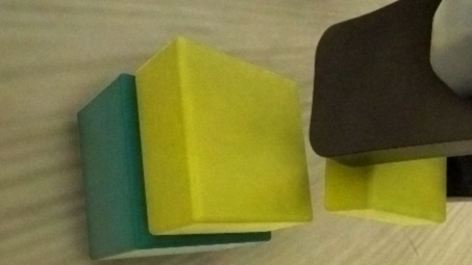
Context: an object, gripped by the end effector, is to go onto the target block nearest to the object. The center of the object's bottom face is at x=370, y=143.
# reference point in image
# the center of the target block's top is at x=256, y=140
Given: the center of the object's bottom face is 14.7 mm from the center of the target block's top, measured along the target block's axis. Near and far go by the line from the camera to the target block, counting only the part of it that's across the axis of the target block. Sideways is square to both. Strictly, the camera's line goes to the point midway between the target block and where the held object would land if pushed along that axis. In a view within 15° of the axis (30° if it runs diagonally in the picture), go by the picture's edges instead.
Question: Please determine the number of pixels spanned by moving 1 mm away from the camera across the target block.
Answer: 3.9

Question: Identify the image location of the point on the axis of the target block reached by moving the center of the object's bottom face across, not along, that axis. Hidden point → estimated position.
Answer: x=310, y=116

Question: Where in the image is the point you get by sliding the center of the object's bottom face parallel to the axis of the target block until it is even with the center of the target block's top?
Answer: x=319, y=160

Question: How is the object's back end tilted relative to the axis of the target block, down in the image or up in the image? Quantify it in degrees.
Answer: Down, 5 degrees

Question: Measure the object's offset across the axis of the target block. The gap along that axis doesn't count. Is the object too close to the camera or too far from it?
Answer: Too far

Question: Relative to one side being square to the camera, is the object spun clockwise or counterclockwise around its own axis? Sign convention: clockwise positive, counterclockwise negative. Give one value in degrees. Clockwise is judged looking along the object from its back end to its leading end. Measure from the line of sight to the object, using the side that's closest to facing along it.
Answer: 22

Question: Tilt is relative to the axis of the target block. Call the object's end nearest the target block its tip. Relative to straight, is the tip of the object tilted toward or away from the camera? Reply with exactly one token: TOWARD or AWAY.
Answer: AWAY

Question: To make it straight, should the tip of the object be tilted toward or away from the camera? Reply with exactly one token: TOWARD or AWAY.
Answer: TOWARD

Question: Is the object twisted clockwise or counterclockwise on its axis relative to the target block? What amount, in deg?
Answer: Clockwise, 6 degrees
